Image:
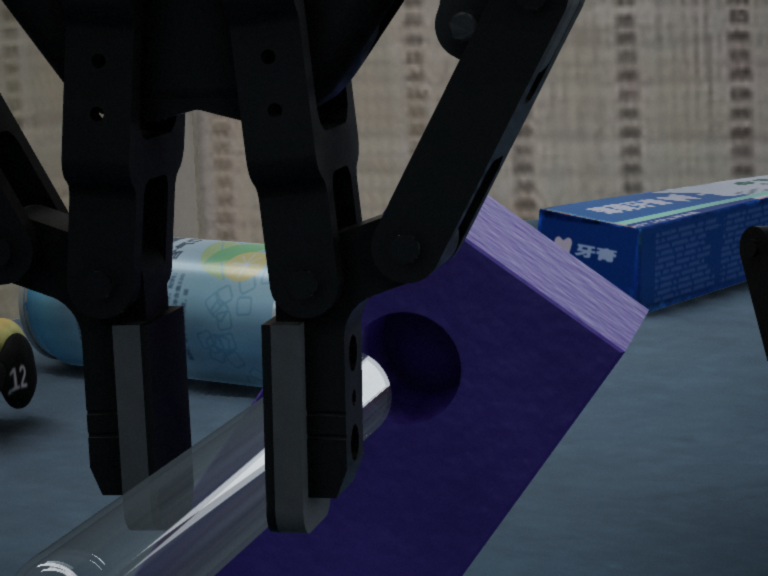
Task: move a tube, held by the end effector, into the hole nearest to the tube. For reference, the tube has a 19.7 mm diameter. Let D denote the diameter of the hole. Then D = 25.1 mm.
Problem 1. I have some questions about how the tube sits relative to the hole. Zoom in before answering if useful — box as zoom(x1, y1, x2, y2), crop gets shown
zoom(210, 220, 540, 550)
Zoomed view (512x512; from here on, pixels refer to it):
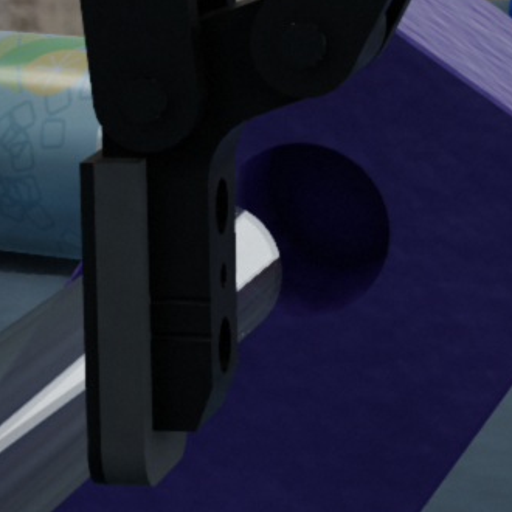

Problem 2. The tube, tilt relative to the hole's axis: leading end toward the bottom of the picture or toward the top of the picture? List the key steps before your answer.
Leading end at (212, 270)
50 mm back along its center line: (128, 337)
If it were straight, that would be at (130, 348)
The difference has a component of 10.9 px toward the top of the picture
At about 7.72 px/mm, that's 10.9 / 7.72 = 1.4 mm
Its tail end leans asin(1.4 / 50) = 2° that way, so its leading end points toward the bottom of the picture
=> Down

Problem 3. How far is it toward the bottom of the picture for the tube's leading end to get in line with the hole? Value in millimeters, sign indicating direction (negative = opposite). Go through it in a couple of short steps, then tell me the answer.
Leading end at (212, 270), hole at (302, 230)
Gap along the axis ≈ 13.4 mm
Pushed straight in, it lands at (232, 251)
Its miss has a component of 23.7 px toward the bottom of the picture
Scale that way ≈ 6.94 px/mm
Offset = 23.7 / 6.94 = 3.4 mm
=> -3.4

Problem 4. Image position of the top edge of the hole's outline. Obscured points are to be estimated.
(302, 142)

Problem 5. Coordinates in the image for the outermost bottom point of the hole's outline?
(302, 317)

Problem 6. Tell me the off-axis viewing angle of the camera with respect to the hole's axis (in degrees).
15 deg

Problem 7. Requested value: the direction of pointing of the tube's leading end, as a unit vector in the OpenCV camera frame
[0.20, -0.13, 0.97]

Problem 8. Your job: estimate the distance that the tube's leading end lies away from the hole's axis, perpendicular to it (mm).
10.6 mm
